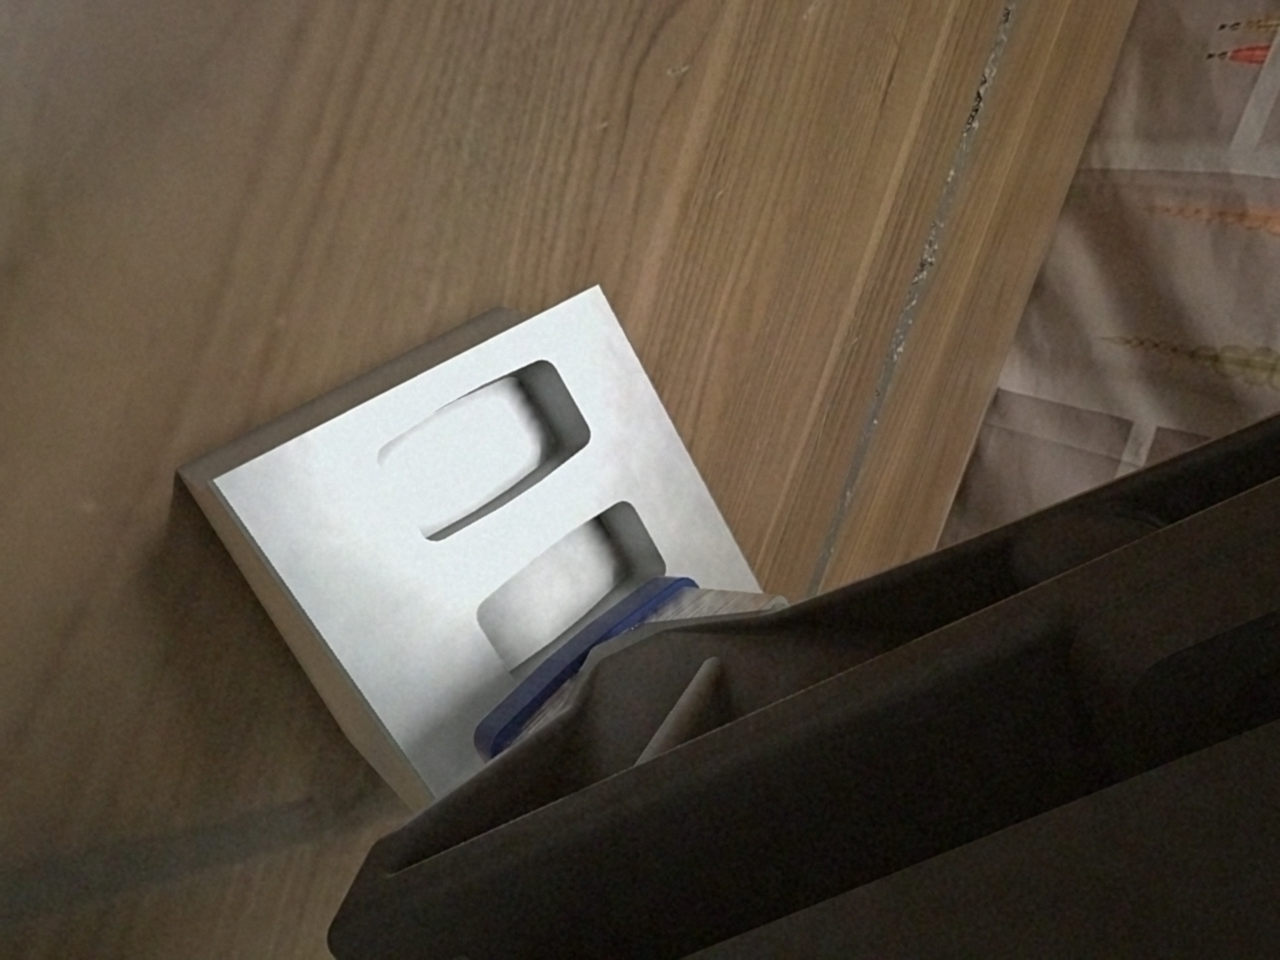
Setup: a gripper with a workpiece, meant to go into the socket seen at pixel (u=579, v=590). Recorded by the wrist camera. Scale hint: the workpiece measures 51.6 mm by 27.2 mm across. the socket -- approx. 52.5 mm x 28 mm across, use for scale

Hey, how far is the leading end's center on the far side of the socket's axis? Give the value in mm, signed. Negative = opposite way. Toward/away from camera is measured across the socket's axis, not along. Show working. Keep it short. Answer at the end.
Leading end at (599, 691), socket at (579, 590)
Gap along the axis ≈ 35.8 mm
Pushed straight in, it lands at (528, 668)
Its miss has a component of 33.5 px towards the camera
Scale that way ≈ 3.58 px/mm
Offset = 33.5 / 3.58 = 9.4 mm
=> -9.4
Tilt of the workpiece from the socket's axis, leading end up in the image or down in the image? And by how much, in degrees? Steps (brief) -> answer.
Leading end at (599, 691)
10 mm back along its center line: (624, 700)
If it were straight, that would be at (624, 700)
The difference has a component of 0.8 px down in the image
At about 5.48 px/mm, that's 0.8 / 5.48 = 0.1 mm
Its rear end leans asin(0.1 / 10) = 1° that way, so its leading end points up in the image
=> Up, 1°
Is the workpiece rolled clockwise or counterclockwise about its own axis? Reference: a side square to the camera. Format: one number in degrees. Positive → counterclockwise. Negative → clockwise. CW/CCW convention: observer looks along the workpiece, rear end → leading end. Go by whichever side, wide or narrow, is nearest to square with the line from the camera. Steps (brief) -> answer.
Across its leading end, its midline runs from (497, 783) to (684, 614)
Square to the camera, that would run from (553, 823) to (640, 573)
So it's rolled about 33° clockwise
=> -33
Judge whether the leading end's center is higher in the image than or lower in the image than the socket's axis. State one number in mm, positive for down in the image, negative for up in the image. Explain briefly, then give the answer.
Leading end at (599, 691), socket at (579, 590)
Gap along the axis ≈ 35.8 mm
Pushed straight in, it lands at (528, 668)
Its miss has a component of 86.5 px down in the image
Scale that way ≈ 4.08 px/mm
Offset = 86.5 / 4.08 = 21.2 mm
=> 21.2
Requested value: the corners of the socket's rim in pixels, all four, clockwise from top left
(466, 606), (625, 491), (673, 576), (527, 700)
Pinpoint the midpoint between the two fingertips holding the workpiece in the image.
(655, 691)
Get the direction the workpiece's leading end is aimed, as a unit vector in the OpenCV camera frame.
[-0.52, 0.08, 0.85]
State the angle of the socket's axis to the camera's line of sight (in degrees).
28°
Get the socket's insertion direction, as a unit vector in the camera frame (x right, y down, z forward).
[-0.53, 0.09, 0.84]
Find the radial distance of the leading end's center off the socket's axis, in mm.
23.2 mm
